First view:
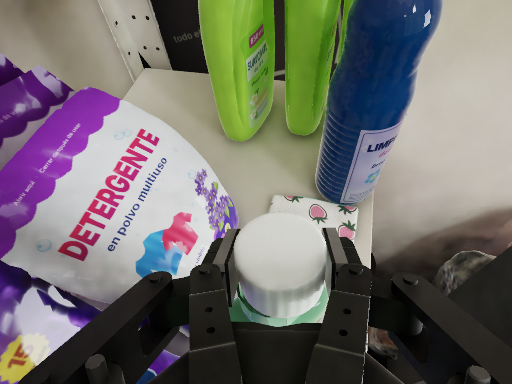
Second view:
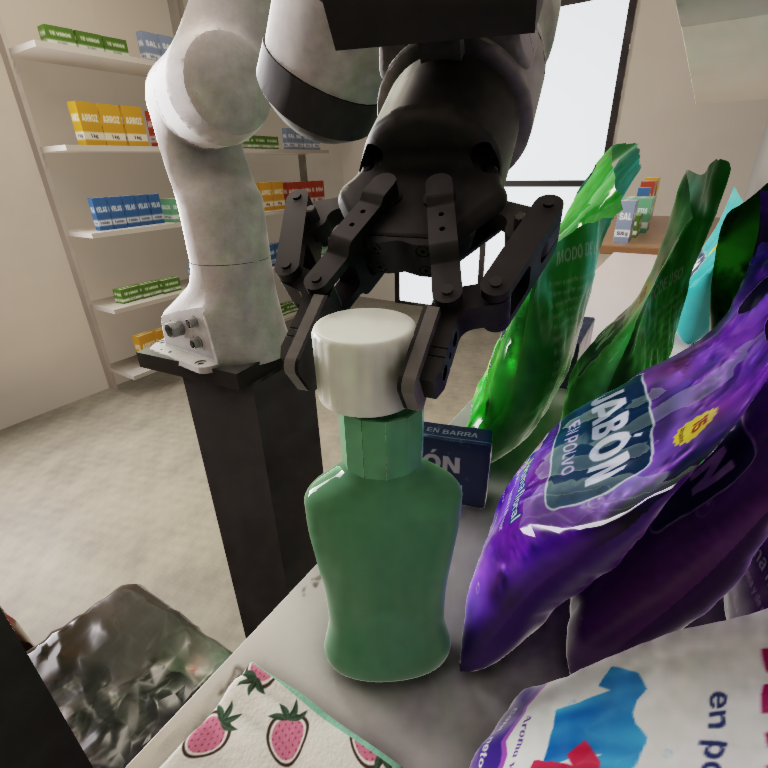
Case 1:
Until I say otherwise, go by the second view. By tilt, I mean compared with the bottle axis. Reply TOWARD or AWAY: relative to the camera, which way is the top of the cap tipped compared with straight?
TOWARD
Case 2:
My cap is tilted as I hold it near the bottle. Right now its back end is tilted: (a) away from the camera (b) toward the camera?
b
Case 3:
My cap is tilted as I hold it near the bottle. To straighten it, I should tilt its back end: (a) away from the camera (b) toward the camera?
a
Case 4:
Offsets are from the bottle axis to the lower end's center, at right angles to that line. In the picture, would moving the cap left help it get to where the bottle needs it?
No
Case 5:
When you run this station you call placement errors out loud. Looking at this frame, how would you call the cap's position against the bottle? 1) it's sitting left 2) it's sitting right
1
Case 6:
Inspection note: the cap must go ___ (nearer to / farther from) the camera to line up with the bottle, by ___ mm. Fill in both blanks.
Nearer to, 2.2 mm
